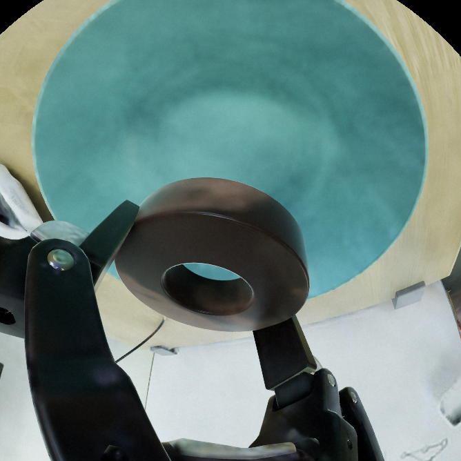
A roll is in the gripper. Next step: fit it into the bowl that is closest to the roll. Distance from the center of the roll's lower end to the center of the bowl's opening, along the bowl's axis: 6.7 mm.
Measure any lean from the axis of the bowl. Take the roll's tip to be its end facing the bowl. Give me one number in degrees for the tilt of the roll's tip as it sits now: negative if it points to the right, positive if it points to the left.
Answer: -5.2°
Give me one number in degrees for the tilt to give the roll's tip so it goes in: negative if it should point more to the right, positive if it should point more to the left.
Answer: +5.2°
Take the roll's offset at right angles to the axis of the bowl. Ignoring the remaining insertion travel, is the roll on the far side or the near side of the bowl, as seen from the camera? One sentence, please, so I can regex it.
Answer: It is on the far side.
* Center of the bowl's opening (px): (222, 214)
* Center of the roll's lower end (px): (215, 255)
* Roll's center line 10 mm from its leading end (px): (210, 274)
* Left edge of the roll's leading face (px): (134, 241)
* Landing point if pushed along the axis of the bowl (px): (216, 243)
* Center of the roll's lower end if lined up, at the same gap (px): (221, 225)
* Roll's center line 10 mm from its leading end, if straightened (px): (213, 275)
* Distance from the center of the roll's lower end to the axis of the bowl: 17.4 mm
